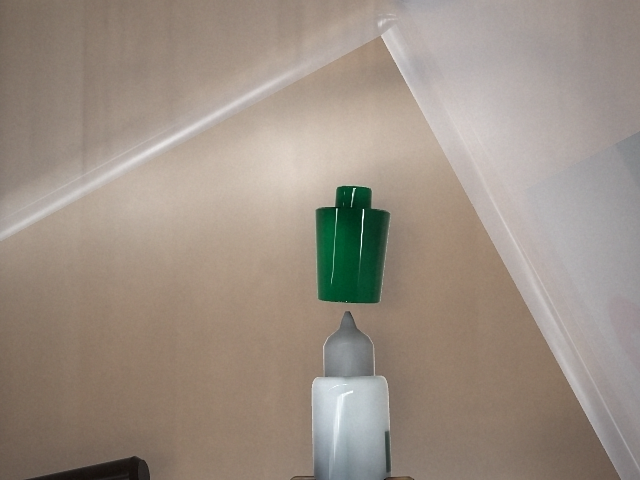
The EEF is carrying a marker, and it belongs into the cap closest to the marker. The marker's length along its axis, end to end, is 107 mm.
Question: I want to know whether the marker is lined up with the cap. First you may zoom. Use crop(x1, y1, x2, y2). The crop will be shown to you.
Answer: crop(230, 250, 460, 480)
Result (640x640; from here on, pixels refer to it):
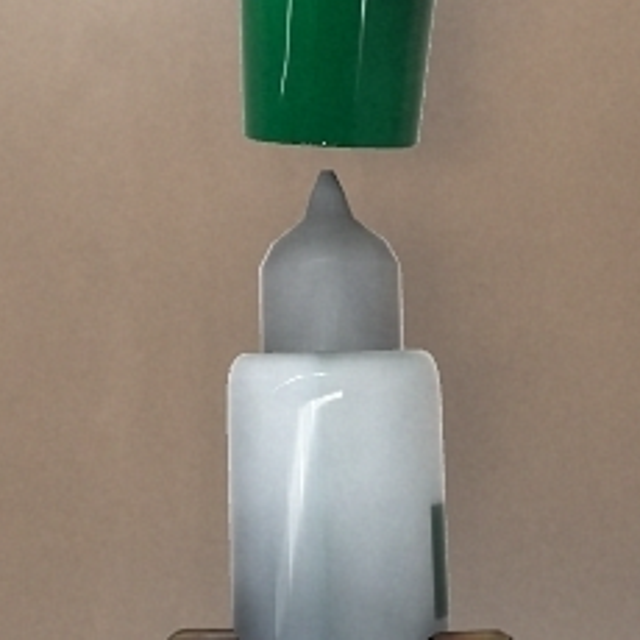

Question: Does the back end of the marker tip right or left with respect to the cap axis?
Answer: right

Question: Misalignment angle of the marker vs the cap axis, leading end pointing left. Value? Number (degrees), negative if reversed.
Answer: 5

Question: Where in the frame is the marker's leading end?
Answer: [326, 170]

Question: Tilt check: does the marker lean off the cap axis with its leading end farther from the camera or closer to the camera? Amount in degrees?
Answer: farther, 9°

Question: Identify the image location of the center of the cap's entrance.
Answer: [330, 142]

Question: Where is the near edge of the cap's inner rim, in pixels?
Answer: [330, 146]

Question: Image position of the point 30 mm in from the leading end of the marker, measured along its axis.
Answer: [338, 539]

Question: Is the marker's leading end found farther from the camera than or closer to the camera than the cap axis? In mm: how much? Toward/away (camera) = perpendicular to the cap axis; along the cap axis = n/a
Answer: Can't tell exactly from this view: somewhere between 11.0 mm closer and 9.0 mm farther. A closer look or another angle would help.

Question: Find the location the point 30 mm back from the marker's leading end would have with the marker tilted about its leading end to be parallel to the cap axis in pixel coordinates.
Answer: [309, 528]

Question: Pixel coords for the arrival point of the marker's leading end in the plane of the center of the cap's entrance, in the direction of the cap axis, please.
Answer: [328, 143]

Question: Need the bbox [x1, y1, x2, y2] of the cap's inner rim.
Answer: [251, 136, 410, 148]

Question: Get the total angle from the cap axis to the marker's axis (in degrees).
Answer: 10°
